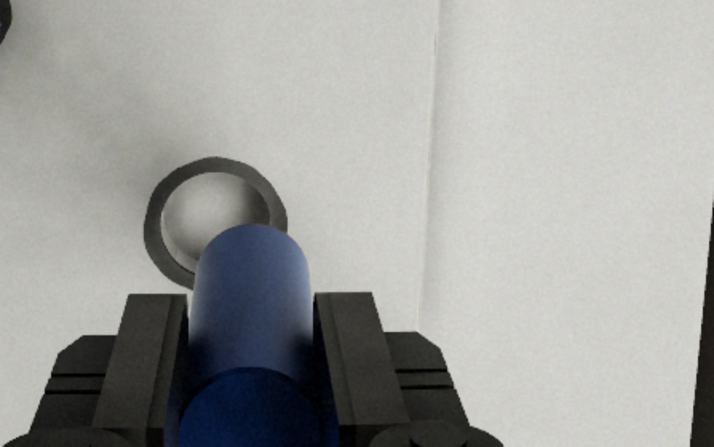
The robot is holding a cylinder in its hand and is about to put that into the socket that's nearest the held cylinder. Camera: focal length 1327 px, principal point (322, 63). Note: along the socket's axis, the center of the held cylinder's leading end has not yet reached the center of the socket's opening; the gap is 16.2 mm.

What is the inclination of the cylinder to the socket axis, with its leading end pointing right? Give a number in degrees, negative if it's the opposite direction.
0

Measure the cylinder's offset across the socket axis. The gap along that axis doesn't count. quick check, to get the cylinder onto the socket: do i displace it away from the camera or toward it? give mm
toward the camera, 2.4 mm

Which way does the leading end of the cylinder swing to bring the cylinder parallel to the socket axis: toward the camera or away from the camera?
away
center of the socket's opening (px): (215, 226)
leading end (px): (252, 276)
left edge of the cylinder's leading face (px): (195, 274)
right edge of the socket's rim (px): (271, 228)
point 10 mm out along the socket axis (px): (214, 245)
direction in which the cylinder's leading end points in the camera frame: [-0.04, -0.20, 0.98]
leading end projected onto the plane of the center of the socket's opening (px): (252, 242)
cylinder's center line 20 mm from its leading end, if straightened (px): (252, 327)
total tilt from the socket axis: 2°
